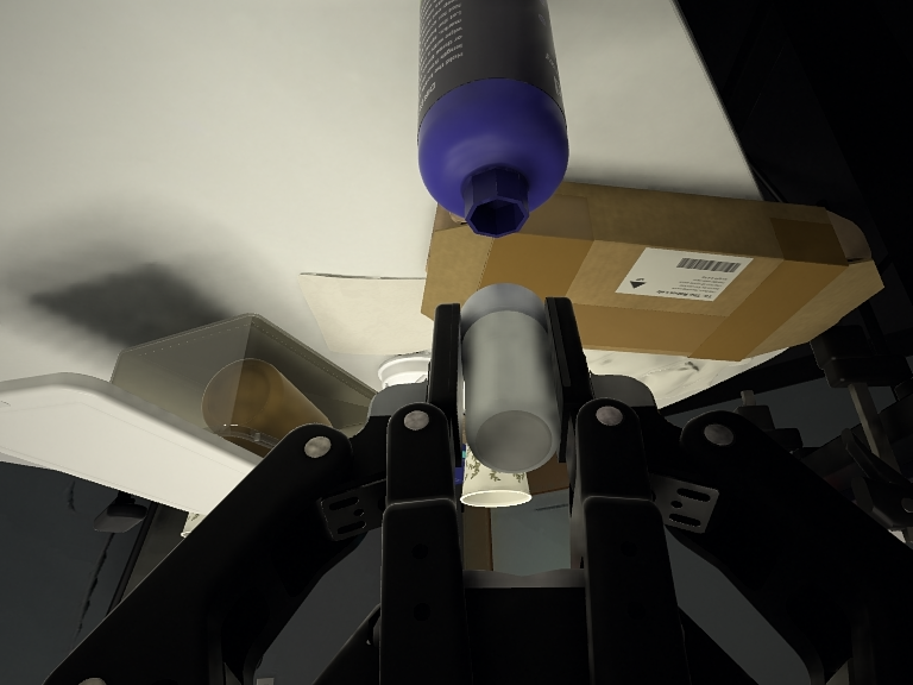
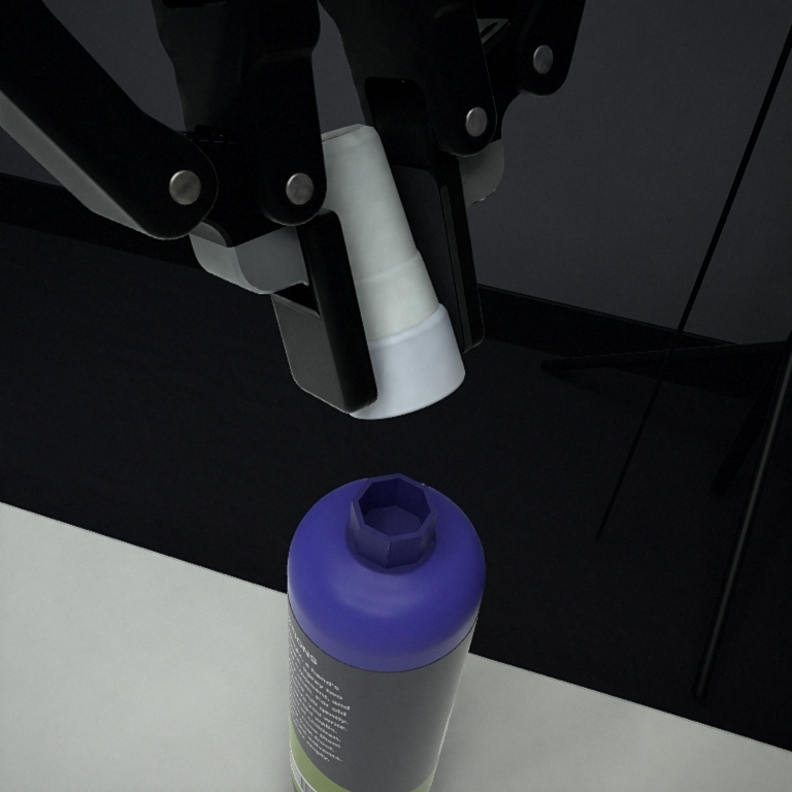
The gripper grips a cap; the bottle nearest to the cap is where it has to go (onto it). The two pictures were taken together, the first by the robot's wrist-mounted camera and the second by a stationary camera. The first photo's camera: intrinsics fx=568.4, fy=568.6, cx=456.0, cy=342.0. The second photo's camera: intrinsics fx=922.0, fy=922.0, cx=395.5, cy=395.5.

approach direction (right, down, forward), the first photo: [-0.02, -0.88, 0.47]
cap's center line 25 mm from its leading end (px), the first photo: [507, 371]
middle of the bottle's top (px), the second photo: [394, 506]
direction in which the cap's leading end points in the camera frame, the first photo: [0.03, -0.48, 0.88]
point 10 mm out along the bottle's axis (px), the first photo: [498, 244]
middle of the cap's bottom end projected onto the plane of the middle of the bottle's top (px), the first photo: [496, 216]
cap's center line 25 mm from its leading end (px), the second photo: [367, 274]
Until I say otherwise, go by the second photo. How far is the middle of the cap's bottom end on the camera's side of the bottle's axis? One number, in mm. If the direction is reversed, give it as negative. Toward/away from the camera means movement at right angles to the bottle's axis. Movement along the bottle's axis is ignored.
-0.3
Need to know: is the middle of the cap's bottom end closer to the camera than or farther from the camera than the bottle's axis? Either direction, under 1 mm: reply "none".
none
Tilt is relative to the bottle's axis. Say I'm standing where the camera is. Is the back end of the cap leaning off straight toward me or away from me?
Away
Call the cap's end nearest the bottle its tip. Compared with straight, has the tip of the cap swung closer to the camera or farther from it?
closer
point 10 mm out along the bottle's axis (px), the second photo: [398, 479]
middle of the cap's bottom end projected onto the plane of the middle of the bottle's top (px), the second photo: [391, 505]
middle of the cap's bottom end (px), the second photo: [405, 391]
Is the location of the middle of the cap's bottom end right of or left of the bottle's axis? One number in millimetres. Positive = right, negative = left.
-0.8
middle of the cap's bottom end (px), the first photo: [503, 324]
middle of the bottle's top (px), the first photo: [497, 218]
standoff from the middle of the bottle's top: 38.0 mm
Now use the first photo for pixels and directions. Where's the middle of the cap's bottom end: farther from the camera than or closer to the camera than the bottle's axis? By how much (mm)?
0.8 mm closer
